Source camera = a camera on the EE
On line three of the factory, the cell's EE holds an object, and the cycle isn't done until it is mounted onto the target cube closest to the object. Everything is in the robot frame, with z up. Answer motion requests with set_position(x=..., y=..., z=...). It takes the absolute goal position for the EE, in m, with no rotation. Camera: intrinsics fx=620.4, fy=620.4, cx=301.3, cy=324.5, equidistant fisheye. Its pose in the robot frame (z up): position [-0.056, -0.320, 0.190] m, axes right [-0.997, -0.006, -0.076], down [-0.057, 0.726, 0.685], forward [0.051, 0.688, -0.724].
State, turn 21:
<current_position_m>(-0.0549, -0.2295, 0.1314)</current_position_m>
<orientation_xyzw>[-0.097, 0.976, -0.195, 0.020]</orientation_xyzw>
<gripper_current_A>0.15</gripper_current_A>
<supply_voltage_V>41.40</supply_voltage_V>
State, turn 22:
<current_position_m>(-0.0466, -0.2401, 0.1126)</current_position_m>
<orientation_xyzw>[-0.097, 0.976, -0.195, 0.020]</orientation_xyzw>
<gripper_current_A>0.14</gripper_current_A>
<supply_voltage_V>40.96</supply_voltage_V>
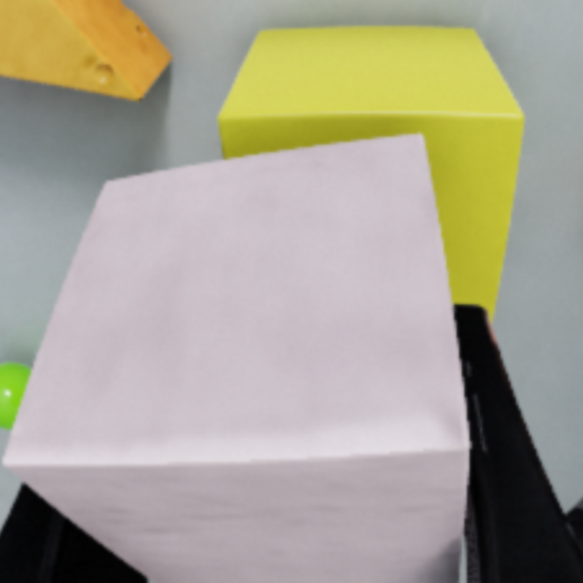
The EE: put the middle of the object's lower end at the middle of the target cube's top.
set_position(x=-0.0636, y=-0.2435, z=0.1049)
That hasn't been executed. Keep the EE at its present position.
set_position(x=-0.0466, y=-0.2401, z=0.1126)
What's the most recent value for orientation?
[-0.097, 0.976, -0.195, 0.020]
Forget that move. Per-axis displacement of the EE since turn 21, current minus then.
(0.0083, -0.0106, -0.0188)
